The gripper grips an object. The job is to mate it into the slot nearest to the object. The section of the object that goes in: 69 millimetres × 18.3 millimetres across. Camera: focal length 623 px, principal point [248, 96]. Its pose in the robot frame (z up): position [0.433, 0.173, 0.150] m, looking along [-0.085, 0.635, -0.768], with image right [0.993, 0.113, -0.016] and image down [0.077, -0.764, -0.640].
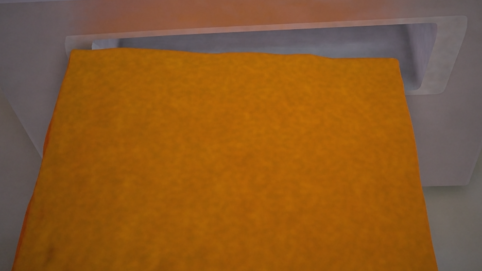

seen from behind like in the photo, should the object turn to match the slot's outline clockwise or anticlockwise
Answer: anticlockwise
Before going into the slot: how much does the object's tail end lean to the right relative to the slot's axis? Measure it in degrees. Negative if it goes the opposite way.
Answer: -0.2
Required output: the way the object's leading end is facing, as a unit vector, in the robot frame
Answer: [-0.09, 1.00, 0.00]
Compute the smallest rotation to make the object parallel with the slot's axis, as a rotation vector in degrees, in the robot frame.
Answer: [0, 0, 0]
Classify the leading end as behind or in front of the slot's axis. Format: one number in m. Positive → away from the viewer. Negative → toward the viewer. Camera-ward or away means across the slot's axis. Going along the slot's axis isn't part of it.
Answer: +0.003
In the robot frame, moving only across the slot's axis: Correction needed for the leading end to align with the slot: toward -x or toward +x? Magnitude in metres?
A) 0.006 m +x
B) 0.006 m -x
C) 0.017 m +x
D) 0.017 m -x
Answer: A
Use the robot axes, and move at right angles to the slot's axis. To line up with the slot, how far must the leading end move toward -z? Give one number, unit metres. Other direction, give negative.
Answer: -0.003
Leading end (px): [230, 78]
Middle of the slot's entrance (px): [259, 64]
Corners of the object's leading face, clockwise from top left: [63, 41], [398, 55], [380, 111], [78, 98]
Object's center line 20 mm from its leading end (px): [225, 155]
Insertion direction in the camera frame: [0.02, -0.77, 0.64]
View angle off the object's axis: 48.5 deg
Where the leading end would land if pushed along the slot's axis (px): [230, 74]
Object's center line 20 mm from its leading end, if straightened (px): [226, 155]
